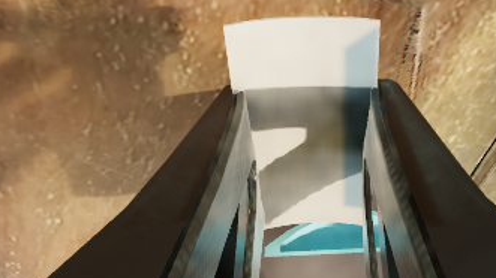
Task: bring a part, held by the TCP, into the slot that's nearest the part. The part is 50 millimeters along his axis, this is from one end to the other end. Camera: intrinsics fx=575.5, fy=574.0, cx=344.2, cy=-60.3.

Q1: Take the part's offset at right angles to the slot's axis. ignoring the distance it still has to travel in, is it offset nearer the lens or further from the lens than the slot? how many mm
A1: nearer the lens, 0.7 mm

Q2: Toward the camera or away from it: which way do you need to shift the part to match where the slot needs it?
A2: Away

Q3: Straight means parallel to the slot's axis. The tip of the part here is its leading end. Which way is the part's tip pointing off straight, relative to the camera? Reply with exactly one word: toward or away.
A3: toward

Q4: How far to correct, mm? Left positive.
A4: -7.8 mm
